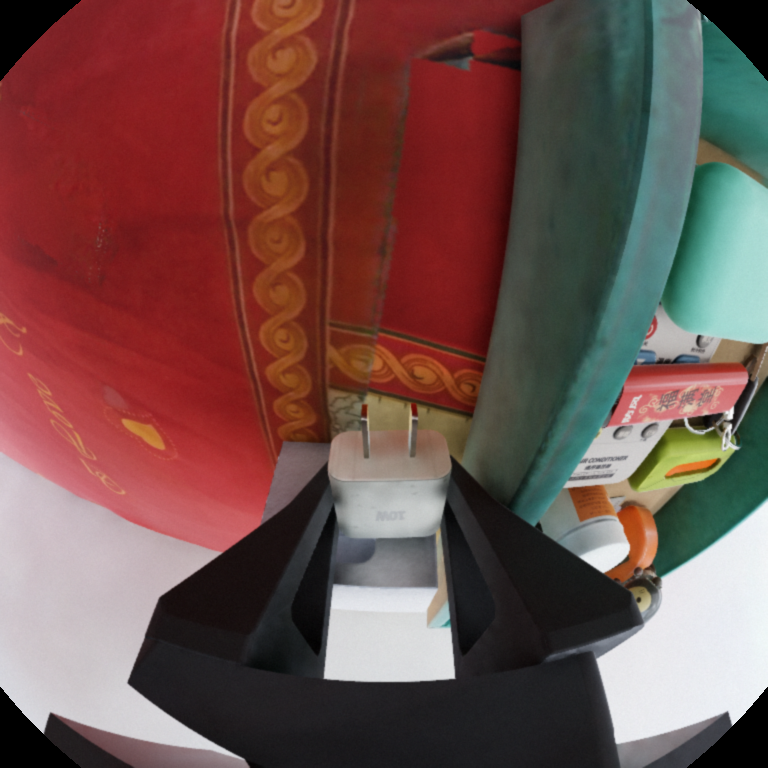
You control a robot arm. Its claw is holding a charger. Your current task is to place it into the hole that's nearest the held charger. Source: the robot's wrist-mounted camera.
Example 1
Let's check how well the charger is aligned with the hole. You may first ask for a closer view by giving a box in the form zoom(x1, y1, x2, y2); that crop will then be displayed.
zoom(170, 290, 540, 660)
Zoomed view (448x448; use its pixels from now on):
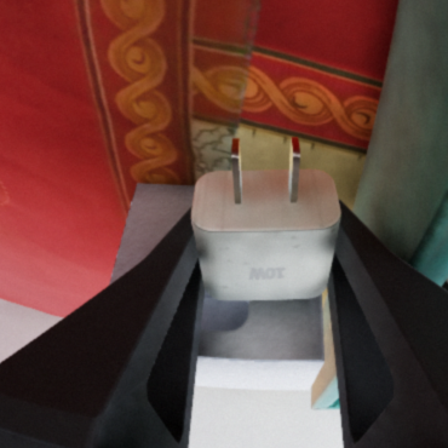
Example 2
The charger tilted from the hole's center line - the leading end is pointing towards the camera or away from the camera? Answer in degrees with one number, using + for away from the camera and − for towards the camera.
-9
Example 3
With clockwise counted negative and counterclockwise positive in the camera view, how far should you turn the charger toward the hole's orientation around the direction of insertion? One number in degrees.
-3°
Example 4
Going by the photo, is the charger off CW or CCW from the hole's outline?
It's off 3° CCW.
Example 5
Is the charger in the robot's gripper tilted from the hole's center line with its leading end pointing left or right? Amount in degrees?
3 degrees left
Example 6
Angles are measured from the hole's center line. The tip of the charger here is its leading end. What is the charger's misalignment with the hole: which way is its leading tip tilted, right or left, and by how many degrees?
Left, 3 degrees
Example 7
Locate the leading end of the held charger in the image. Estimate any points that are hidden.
(265, 271)
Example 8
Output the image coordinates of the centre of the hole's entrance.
(189, 294)
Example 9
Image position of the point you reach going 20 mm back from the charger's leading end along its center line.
(265, 226)
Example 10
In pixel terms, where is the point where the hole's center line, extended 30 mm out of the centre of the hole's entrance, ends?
(168, 244)
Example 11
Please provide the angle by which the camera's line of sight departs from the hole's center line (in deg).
25
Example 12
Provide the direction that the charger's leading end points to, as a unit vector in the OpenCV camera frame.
[0.01, 0.84, 0.54]
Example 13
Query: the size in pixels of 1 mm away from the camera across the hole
3.0
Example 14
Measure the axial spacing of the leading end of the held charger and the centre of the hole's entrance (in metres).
0.0054
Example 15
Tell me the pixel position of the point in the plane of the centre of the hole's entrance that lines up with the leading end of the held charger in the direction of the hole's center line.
(265, 279)
